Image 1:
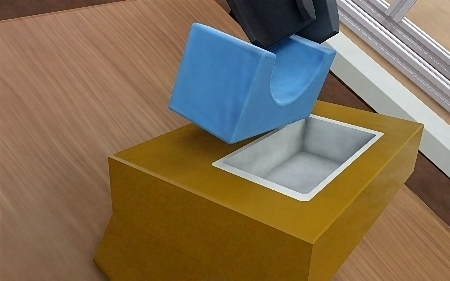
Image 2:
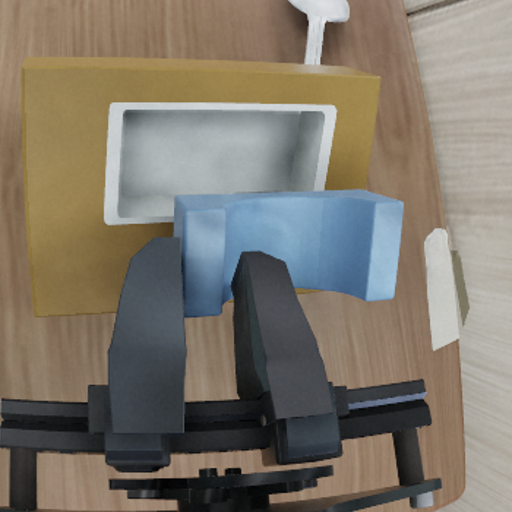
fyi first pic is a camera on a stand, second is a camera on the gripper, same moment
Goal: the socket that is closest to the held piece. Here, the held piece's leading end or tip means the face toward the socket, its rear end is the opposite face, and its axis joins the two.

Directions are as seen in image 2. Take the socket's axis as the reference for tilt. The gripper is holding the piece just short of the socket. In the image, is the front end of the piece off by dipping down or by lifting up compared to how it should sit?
down
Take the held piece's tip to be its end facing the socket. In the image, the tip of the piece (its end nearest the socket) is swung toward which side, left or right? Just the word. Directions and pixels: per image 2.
right
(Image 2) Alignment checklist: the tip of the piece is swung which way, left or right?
right
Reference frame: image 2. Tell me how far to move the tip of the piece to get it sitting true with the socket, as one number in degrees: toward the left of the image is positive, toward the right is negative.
6°
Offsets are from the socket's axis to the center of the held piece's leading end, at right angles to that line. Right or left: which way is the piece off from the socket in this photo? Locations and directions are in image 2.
It's off to the right.
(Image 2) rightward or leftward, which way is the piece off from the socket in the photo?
rightward
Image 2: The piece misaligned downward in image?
Yes
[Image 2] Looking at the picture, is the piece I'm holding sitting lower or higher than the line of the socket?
lower
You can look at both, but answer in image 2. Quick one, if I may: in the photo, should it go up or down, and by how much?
Up, 22 mm
